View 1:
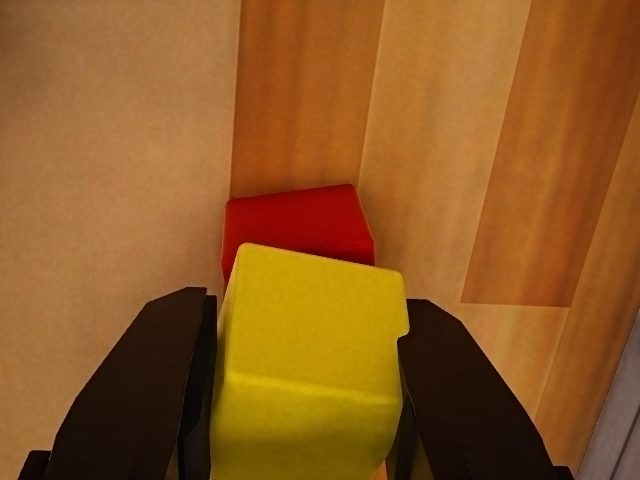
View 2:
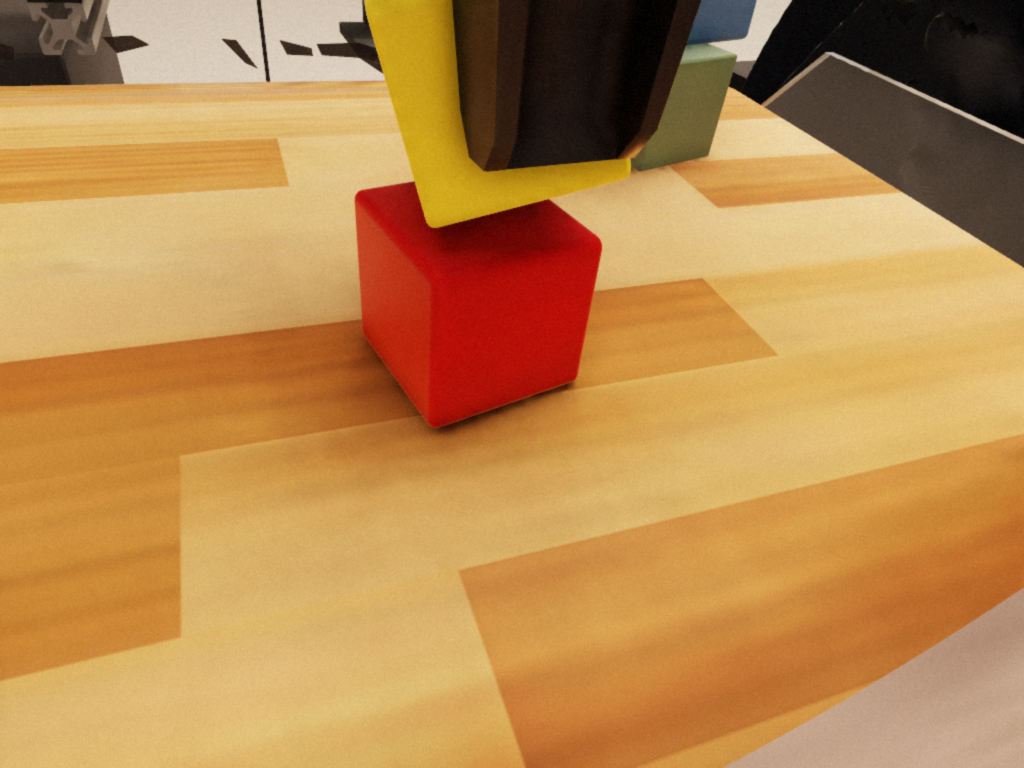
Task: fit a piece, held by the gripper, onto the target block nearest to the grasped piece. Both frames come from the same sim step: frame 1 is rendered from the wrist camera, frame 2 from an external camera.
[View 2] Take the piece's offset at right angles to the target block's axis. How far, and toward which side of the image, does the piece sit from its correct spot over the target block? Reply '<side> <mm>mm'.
right 4.8mm
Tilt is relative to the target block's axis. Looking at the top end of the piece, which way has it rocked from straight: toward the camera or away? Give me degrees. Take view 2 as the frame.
Toward the camera, 3°
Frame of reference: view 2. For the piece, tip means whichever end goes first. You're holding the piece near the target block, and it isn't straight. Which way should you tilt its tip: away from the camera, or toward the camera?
toward
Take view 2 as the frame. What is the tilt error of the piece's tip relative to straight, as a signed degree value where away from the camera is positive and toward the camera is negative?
+3°
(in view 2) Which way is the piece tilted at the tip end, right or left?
Right
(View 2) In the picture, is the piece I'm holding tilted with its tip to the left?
No
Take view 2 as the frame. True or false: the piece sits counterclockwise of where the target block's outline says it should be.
False.
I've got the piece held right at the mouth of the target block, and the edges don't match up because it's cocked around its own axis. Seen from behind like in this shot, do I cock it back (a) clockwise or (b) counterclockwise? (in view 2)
b
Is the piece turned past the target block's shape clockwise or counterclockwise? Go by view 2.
clockwise
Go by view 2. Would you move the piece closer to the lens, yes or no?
Yes
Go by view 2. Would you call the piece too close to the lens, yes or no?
No
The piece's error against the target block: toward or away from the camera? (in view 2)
Away
